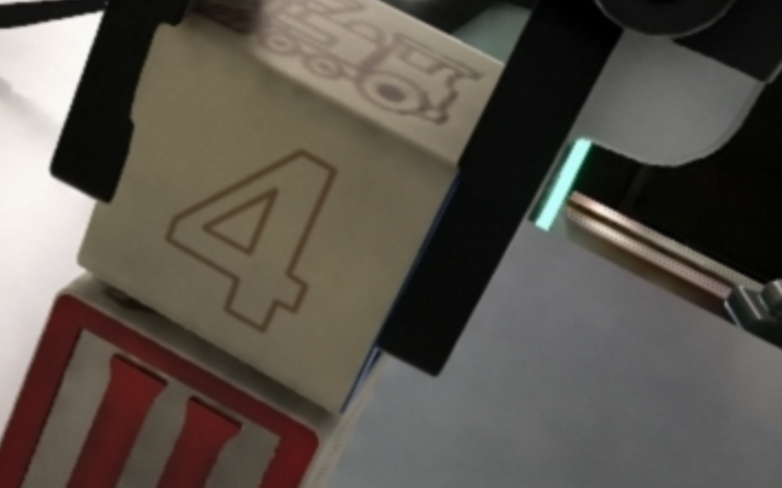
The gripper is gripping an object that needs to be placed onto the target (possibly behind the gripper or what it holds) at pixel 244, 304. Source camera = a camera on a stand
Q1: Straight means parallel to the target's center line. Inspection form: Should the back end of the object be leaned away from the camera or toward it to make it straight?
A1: The back end should be leaned 8° away from the camera.

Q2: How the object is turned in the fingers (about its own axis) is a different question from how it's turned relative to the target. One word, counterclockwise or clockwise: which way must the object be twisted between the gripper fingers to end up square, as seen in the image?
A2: counterclockwise

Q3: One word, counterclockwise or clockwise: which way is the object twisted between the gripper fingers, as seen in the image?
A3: clockwise
